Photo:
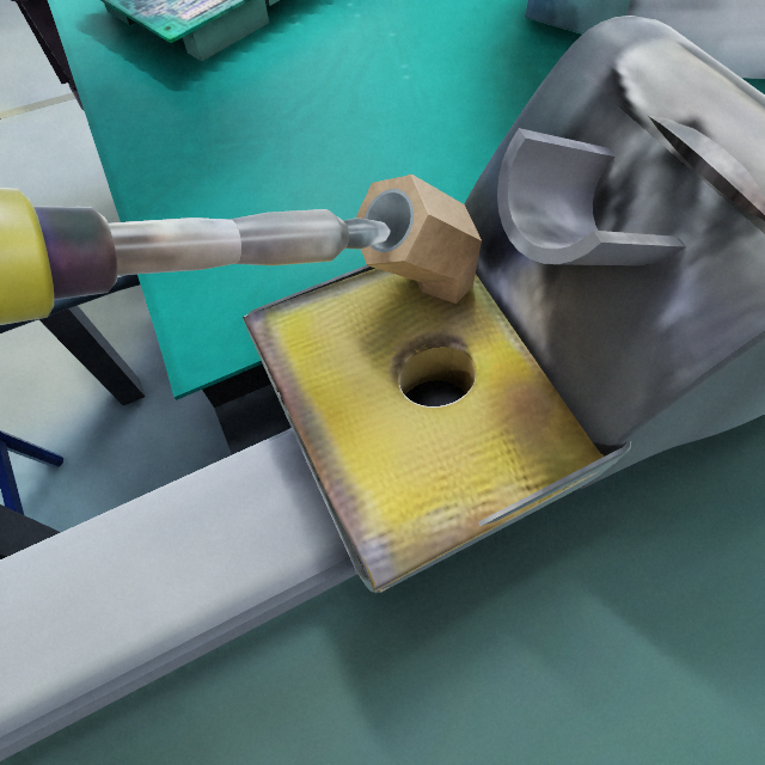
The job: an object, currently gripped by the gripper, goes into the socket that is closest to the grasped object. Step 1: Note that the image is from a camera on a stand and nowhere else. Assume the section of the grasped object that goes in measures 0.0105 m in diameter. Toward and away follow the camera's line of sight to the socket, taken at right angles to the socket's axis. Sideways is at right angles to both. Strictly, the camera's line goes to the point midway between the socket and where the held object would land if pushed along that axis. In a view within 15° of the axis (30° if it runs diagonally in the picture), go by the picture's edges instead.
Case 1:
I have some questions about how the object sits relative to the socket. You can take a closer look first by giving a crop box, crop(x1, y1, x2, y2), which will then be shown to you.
crop(250, 90, 460, 300)
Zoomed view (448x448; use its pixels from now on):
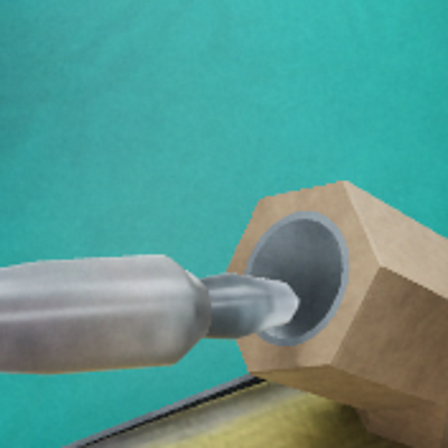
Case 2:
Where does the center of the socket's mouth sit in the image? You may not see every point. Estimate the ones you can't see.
(293, 279)
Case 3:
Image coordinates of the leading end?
(297, 302)
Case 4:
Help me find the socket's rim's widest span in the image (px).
123 px
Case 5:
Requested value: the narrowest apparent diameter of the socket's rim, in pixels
90 px
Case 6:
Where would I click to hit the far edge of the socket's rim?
(253, 262)
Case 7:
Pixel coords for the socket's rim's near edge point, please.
(336, 297)
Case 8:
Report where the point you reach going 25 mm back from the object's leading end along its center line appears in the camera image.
(84, 316)
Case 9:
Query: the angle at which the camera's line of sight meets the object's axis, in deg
53°
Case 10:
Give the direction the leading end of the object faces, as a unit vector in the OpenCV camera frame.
[0.81, -0.21, 0.55]
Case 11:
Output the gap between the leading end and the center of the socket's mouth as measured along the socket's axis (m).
0.001 m
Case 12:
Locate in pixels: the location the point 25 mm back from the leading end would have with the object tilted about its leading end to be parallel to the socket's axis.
(128, 232)
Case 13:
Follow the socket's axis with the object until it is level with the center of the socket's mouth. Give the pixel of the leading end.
(304, 304)
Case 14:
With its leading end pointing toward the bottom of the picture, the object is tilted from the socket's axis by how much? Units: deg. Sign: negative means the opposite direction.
-20
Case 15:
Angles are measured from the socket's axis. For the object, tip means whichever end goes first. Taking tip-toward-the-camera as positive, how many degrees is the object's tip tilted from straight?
10 degrees
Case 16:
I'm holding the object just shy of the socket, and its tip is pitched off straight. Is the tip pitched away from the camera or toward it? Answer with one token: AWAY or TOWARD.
TOWARD
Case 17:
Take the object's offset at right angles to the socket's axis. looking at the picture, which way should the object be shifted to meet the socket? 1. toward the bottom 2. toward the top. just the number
2
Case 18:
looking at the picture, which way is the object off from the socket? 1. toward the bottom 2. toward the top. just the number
1
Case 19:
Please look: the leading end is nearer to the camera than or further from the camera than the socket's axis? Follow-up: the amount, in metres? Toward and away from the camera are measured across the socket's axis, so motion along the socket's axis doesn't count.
Nearer, 0.003 m
